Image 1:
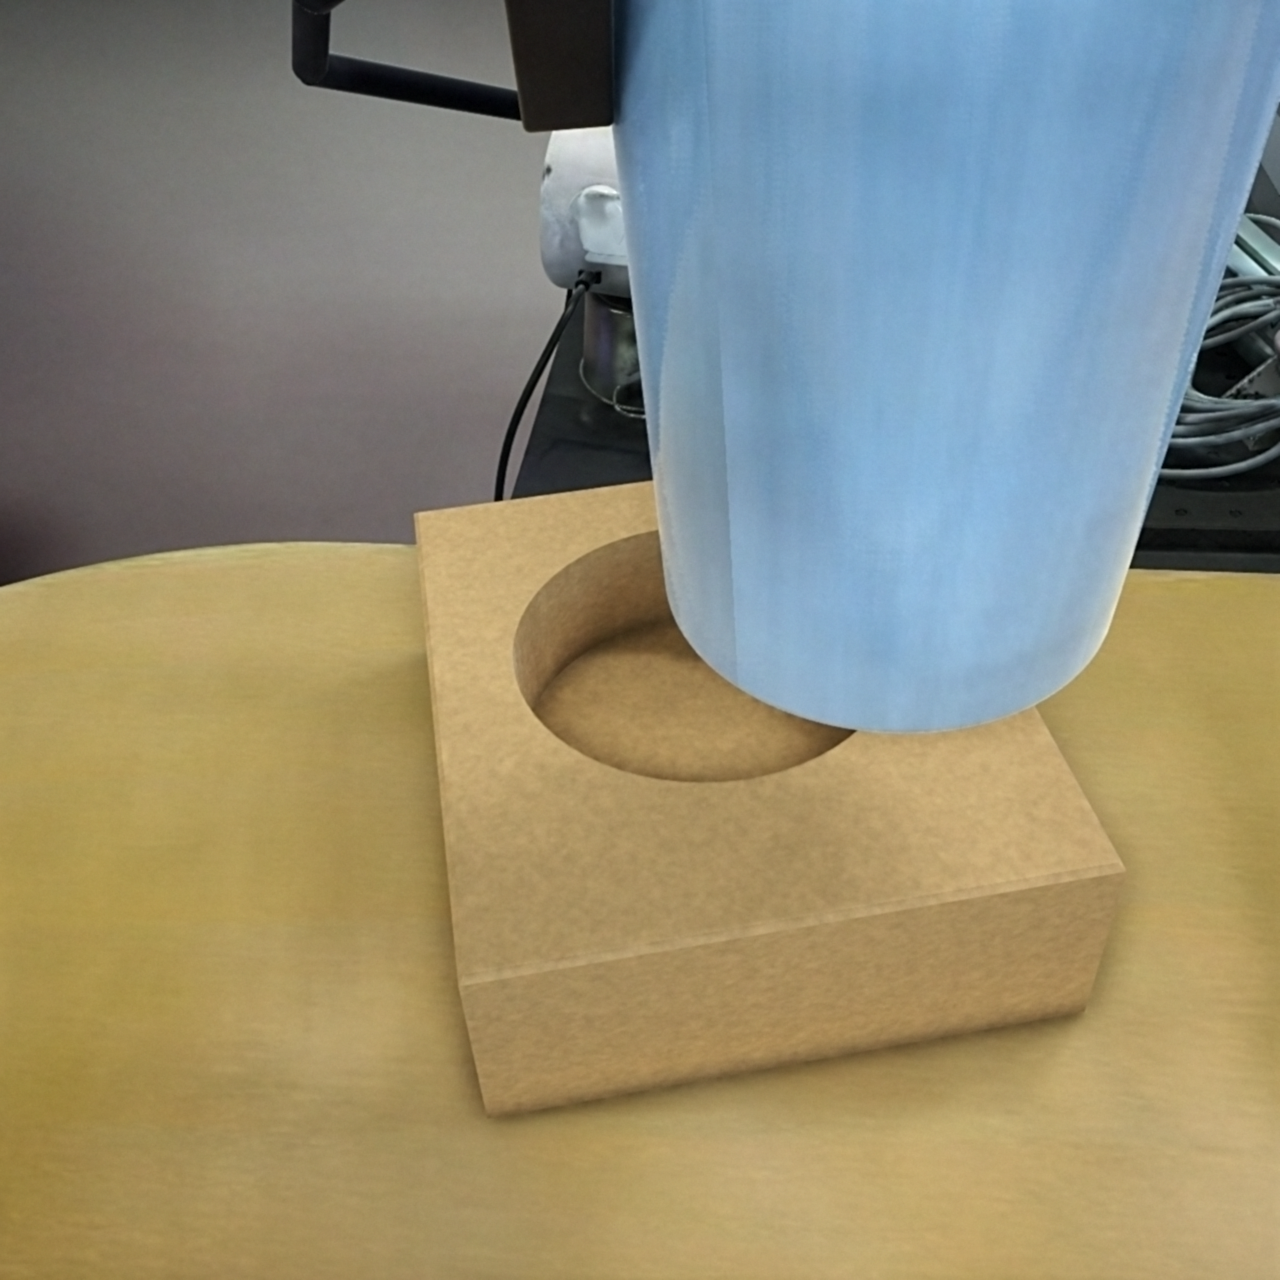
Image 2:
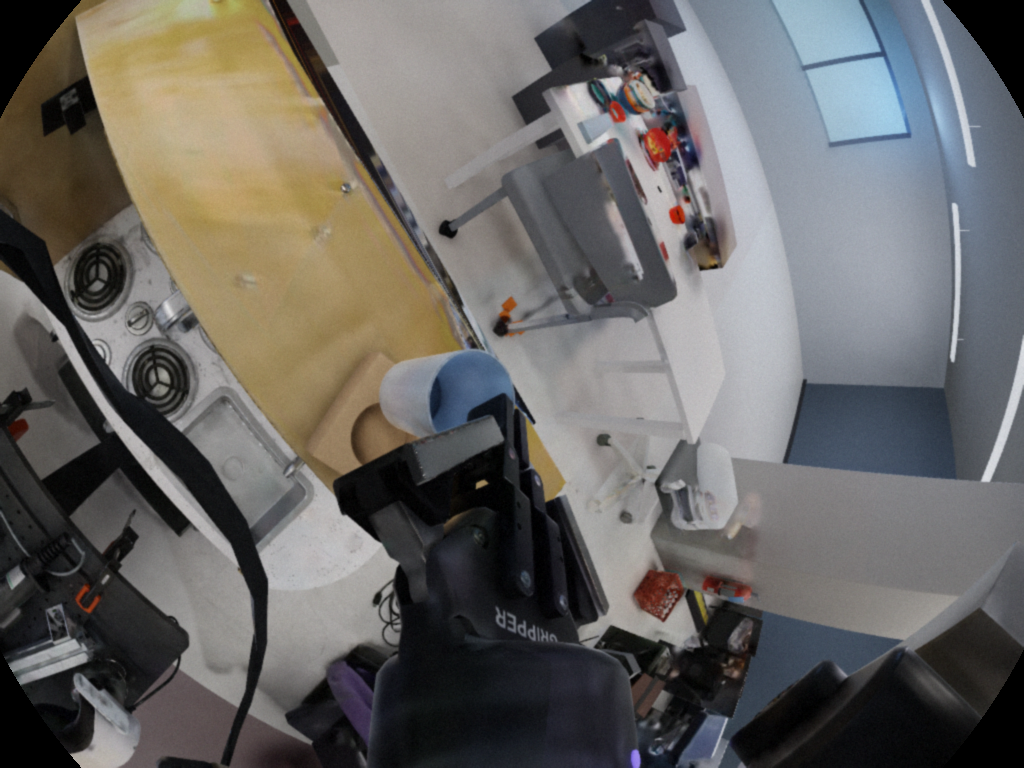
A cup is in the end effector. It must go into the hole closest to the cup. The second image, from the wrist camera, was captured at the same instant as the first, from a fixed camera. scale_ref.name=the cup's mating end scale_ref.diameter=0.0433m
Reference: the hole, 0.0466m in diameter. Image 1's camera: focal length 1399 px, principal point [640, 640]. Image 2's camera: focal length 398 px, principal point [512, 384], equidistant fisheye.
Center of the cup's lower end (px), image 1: [884, 581]
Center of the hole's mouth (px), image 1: [703, 641]
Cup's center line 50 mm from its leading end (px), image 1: [935, 43]
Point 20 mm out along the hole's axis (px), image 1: [701, 508]
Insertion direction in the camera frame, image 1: [0.04, 0.74, 0.67]
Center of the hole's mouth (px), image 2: [384, 437]
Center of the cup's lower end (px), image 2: [411, 395]
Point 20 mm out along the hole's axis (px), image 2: [396, 442]
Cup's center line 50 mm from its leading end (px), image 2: [456, 400]
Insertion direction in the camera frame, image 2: [-0.64, -0.03, 0.77]
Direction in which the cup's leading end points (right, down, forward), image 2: [-0.65, -0.02, 0.76]
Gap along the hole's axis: 0.0286 m
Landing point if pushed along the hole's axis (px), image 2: [392, 393]
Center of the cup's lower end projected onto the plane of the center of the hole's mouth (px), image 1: [864, 784]
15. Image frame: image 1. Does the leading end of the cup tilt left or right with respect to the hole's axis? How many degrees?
0°
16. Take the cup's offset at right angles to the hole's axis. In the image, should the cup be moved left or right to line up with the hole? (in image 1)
Left
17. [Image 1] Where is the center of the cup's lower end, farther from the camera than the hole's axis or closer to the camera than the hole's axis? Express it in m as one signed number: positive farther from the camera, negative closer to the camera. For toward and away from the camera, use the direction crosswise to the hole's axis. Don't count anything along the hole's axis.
-0.0223
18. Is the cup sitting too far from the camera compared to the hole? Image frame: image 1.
No
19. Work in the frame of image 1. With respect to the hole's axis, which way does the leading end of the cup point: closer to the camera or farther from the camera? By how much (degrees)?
Farther, 1°
